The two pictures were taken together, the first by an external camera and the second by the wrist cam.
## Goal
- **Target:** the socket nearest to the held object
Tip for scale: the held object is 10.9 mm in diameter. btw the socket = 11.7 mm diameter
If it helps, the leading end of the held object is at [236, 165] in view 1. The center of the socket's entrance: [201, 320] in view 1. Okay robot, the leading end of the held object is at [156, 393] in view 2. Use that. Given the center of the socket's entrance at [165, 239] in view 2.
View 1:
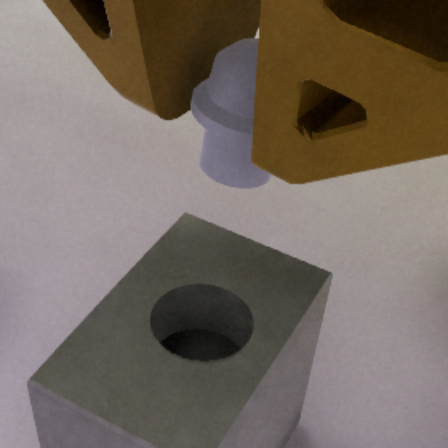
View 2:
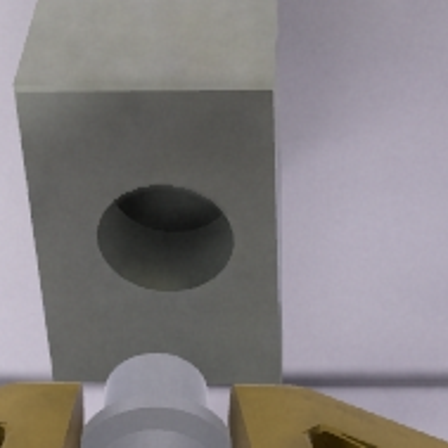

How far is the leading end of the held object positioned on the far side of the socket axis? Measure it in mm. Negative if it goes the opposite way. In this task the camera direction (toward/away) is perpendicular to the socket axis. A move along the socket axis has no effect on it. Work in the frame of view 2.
-3.0
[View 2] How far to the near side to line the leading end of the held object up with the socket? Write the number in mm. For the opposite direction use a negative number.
-3.0
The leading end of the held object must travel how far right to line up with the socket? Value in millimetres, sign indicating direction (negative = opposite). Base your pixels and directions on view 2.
-0.5
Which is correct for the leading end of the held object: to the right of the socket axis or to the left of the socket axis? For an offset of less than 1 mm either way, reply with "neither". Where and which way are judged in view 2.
neither
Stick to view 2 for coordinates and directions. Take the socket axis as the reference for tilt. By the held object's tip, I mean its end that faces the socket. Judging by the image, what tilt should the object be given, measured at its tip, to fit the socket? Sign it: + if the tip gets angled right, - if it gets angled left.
4°
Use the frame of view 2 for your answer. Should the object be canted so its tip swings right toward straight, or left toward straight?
Right
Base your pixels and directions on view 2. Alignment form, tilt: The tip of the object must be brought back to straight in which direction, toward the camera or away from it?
The tip must be brought back 4° toward the camera.
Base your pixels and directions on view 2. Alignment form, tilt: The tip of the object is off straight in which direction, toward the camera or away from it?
The tip is off straight by 4° away from the camera.
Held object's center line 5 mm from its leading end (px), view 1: [246, 122]
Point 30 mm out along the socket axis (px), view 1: [221, 87]
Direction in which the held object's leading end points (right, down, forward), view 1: [-0.26, 0.76, 0.59]
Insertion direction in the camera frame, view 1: [-0.17, 0.76, 0.63]
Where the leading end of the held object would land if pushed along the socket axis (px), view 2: [173, 212]
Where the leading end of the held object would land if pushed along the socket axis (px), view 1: [221, 307]
